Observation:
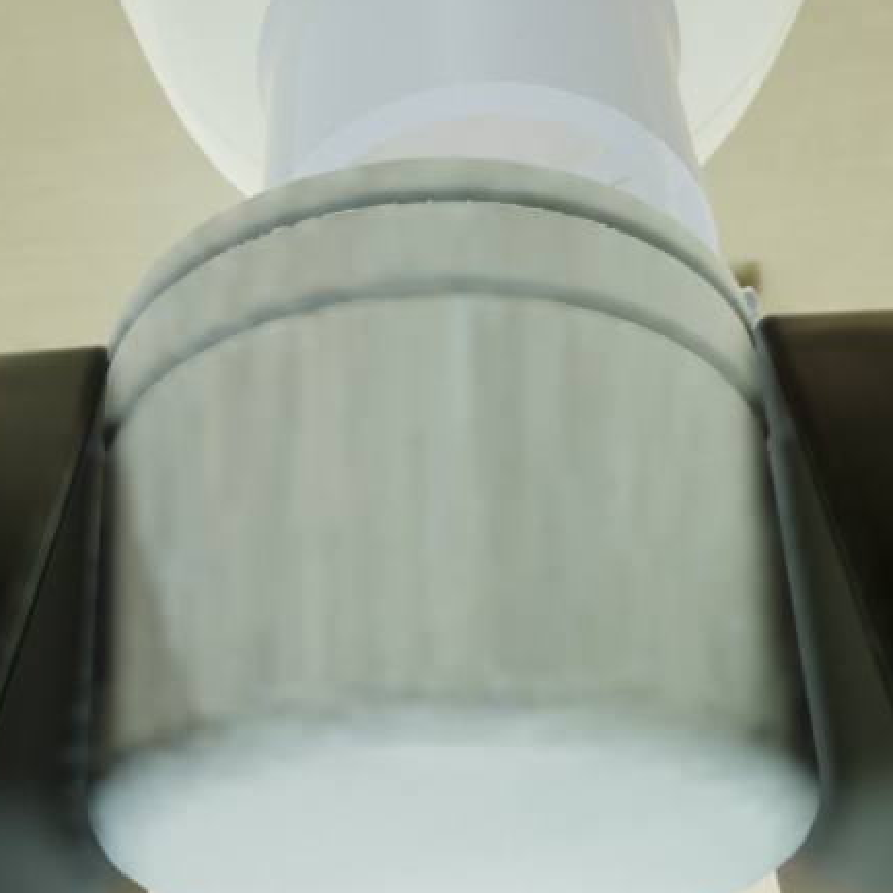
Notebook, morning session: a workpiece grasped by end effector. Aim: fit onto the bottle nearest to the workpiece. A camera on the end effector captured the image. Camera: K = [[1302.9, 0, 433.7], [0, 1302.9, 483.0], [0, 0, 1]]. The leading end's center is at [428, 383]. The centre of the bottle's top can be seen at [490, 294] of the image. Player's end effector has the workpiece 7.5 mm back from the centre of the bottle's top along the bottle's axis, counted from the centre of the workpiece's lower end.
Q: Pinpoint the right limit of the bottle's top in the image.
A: [724, 284]
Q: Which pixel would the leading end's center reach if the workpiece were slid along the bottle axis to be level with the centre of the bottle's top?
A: [427, 291]
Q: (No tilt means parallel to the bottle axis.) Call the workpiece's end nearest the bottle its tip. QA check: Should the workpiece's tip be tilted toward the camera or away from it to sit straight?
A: The tip should be tilted 12° away from the camera.
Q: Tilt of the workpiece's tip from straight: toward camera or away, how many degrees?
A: Toward, 12°
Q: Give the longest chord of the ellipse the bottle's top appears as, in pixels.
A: 466 px
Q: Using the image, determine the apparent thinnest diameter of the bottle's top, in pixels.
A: 374 px
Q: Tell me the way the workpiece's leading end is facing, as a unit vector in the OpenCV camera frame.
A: [-0.02, -0.85, 0.53]
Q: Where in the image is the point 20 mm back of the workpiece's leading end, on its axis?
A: [438, 771]
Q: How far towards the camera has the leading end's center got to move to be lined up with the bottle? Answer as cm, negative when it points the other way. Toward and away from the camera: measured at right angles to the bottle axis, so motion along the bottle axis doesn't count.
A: 0.0
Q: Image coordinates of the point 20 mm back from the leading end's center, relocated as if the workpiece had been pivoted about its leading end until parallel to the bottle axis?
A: [433, 722]
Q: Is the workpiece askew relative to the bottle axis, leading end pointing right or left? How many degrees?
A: 0°
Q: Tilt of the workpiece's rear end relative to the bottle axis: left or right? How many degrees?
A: 0°
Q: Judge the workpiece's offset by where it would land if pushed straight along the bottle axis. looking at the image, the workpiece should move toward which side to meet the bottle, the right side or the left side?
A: the right side
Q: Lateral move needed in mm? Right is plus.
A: 3 mm
